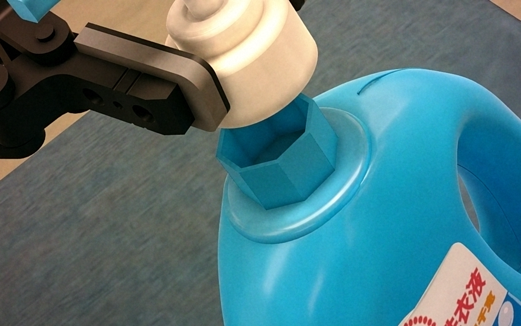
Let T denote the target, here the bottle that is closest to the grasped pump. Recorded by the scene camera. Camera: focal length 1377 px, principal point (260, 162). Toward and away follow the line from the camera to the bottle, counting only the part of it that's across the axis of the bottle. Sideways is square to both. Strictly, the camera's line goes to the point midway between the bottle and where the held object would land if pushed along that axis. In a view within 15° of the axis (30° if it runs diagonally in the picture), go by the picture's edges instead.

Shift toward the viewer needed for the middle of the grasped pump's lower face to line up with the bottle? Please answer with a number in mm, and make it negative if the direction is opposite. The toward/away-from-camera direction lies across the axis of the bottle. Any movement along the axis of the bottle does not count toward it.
1
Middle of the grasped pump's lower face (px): (255, 76)
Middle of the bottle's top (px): (264, 128)
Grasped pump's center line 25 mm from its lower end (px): (210, 8)
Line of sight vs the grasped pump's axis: 54 degrees
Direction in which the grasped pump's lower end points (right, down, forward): [0.45, 0.64, 0.63]
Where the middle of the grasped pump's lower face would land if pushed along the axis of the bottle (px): (280, 113)
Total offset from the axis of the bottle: 6 mm
